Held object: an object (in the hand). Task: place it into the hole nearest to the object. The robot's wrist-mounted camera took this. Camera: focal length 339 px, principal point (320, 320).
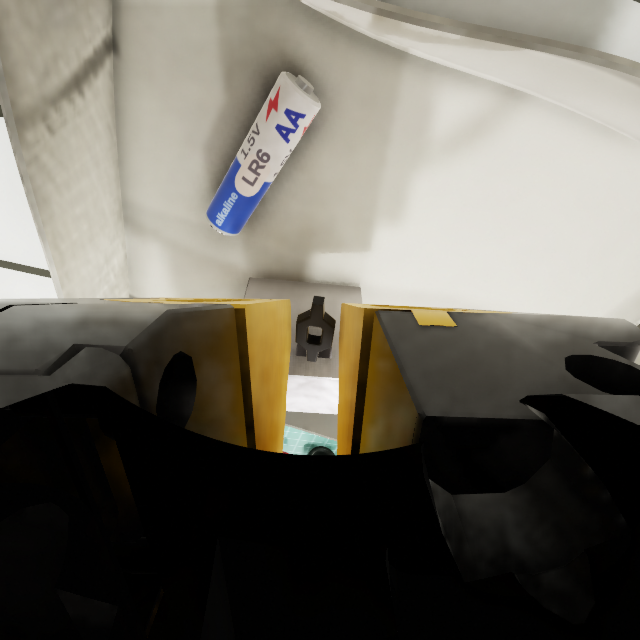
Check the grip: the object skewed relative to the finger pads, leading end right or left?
Left
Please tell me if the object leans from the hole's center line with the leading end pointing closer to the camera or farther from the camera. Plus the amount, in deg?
0 degrees
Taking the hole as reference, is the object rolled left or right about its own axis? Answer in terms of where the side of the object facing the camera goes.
Left
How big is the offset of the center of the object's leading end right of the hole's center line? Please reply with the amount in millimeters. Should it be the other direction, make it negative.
-0.3
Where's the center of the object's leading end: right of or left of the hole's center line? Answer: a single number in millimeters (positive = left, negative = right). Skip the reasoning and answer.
0.3
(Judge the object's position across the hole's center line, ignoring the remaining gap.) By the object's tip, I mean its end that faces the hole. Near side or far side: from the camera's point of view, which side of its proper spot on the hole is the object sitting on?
Near side
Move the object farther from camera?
Yes
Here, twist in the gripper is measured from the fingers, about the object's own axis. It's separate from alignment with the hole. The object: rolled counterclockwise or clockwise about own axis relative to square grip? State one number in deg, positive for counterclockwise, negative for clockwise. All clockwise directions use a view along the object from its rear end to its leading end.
-6
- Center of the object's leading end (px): (312, 357)
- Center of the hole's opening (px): (314, 351)
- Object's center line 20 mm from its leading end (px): (317, 311)
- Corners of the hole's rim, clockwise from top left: (296, 343), (331, 346), (332, 358), (295, 355)
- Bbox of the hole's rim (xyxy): [295, 343, 332, 358]
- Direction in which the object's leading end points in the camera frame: [-0.09, 0.72, 0.69]
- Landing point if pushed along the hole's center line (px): (310, 367)
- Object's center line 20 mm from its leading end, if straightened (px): (318, 311)
